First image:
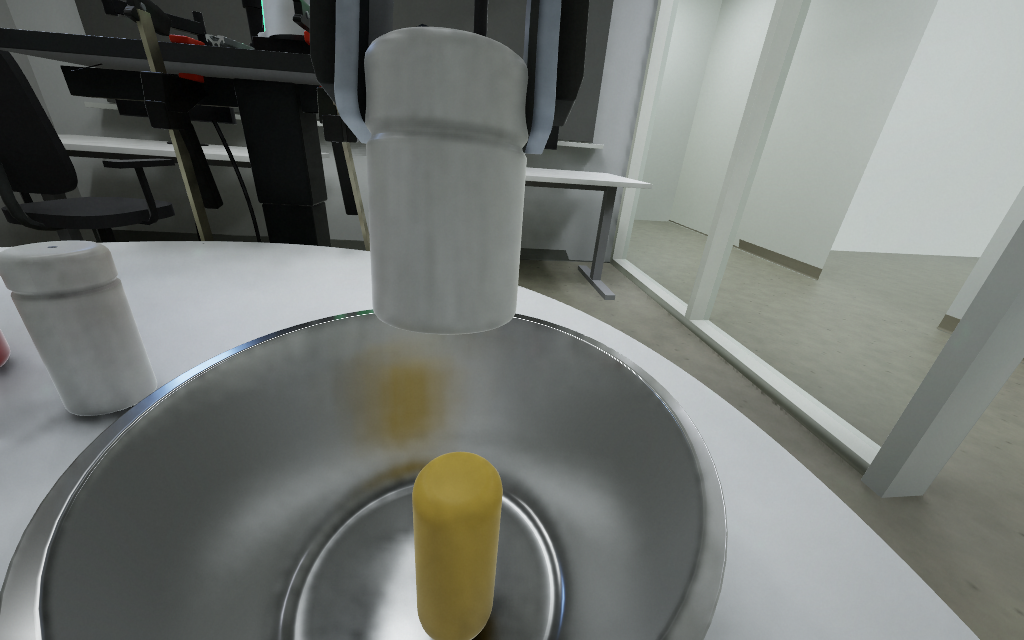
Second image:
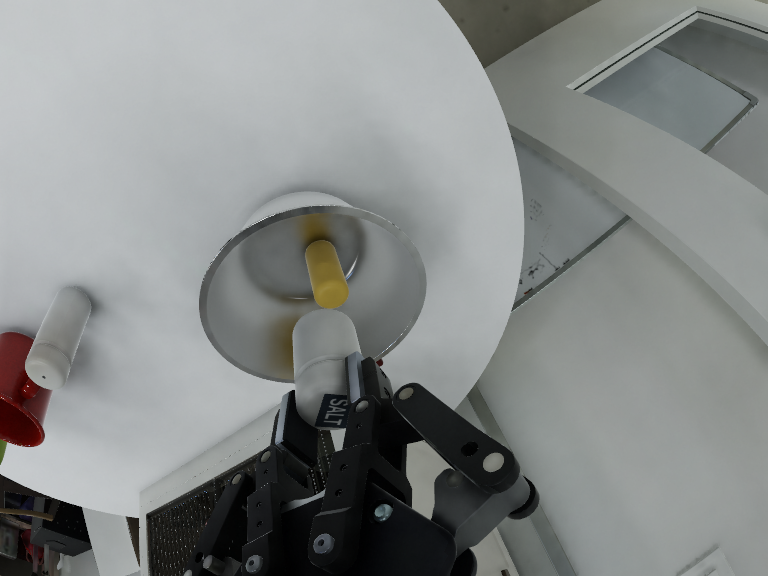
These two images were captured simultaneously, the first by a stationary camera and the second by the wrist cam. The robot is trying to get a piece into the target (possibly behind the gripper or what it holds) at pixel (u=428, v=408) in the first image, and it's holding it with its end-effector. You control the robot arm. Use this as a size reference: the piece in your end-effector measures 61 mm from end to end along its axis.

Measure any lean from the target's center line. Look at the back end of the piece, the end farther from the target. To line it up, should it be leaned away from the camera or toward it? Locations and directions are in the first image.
Toward it

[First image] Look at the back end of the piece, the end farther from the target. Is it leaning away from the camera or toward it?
Away

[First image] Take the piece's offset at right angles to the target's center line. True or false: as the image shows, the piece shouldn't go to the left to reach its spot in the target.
False

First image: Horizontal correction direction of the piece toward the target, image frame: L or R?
L

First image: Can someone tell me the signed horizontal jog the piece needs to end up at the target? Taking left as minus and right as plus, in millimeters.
-5 mm

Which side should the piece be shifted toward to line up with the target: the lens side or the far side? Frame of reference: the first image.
the lens side

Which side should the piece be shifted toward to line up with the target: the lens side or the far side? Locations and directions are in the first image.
the lens side
